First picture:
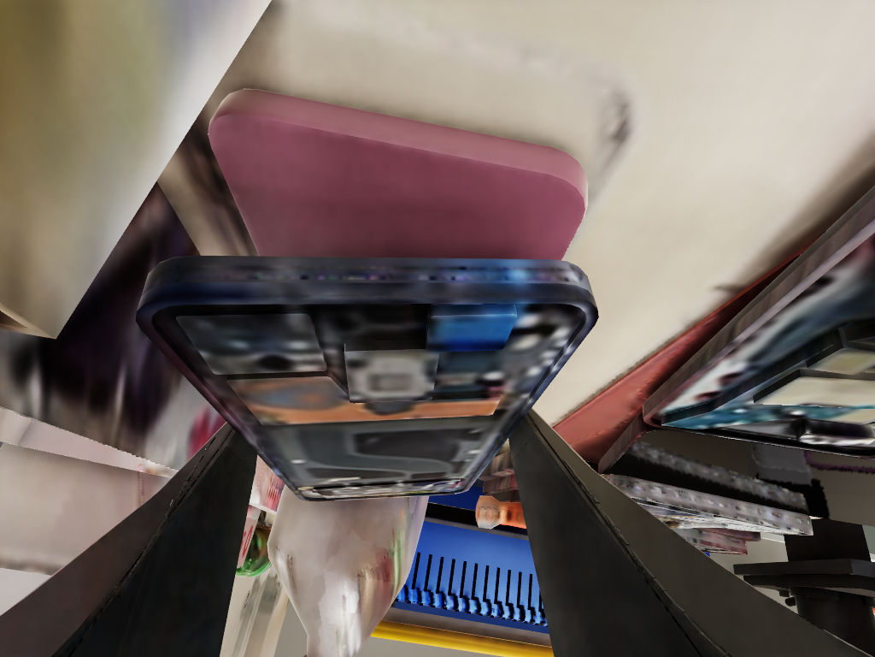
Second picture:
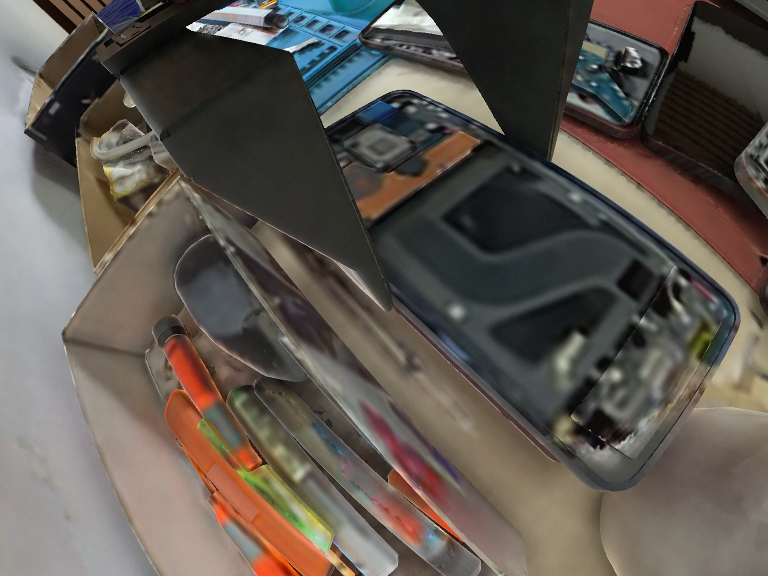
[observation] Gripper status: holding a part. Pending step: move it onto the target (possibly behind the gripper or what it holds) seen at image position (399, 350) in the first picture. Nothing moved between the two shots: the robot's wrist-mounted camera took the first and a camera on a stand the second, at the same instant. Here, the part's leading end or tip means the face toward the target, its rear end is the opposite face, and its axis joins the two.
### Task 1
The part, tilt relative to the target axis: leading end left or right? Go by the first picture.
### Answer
Left

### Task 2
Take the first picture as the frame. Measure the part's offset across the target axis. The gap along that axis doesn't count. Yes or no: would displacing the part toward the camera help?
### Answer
Yes

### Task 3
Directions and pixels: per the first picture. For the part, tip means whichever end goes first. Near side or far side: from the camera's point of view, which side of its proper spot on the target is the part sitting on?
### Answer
Far side

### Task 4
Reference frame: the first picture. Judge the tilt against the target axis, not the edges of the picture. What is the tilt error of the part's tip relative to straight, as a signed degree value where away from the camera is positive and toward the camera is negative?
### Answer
+5°

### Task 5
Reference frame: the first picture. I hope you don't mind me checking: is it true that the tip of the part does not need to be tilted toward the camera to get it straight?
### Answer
No
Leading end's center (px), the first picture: [384, 423]
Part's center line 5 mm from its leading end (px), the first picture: [385, 439]
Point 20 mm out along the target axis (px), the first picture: [386, 409]
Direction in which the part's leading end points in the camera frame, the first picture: [-0.08, -0.86, 0.50]
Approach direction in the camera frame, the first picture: [0.16, -0.87, 0.47]
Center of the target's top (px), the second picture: [479, 255]
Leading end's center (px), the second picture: [487, 237]
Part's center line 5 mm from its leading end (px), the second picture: [488, 227]
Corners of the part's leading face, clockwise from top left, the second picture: [267, 184], [402, 99], [732, 319], [614, 516]
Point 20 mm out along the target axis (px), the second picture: [475, 232]
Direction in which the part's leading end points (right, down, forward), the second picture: [0.15, 0.50, 0.85]
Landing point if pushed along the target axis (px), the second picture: [489, 264]
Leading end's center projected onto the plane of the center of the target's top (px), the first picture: [399, 356]

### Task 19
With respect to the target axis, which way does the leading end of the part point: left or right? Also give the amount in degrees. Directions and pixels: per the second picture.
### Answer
Left, 8°

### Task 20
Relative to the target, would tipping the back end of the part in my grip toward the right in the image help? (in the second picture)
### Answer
No
